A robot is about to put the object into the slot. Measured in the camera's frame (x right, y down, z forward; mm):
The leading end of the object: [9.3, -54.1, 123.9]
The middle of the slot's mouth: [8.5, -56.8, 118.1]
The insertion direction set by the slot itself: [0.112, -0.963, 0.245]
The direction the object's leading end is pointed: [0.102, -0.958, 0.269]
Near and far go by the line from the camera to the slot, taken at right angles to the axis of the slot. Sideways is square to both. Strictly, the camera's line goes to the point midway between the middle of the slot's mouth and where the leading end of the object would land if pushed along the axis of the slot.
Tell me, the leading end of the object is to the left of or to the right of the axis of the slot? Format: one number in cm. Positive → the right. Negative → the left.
0.1
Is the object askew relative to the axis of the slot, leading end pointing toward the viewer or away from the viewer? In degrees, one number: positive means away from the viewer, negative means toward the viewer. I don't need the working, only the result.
1
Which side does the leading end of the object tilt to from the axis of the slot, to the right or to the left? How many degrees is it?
Left, 1°
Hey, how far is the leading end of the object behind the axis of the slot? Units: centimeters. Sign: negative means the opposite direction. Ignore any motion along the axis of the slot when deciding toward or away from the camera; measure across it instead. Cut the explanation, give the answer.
0.6
